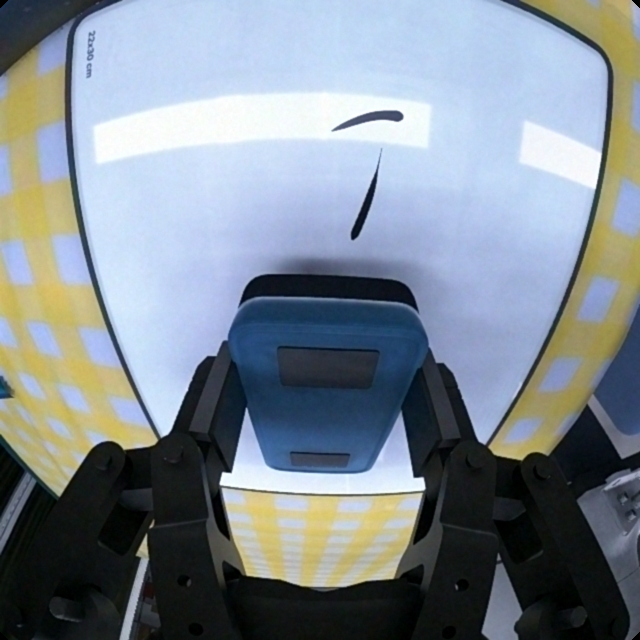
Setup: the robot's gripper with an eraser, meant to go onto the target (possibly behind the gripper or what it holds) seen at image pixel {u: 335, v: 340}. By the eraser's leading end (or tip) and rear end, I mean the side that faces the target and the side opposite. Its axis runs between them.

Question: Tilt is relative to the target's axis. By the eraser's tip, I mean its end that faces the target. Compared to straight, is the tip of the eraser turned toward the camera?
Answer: Yes
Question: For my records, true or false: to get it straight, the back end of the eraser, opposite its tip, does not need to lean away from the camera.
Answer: True
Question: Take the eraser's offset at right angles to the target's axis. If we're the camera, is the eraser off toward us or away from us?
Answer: away from us
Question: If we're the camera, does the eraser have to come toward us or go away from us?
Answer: toward us
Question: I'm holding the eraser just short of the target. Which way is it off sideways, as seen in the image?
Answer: Left.
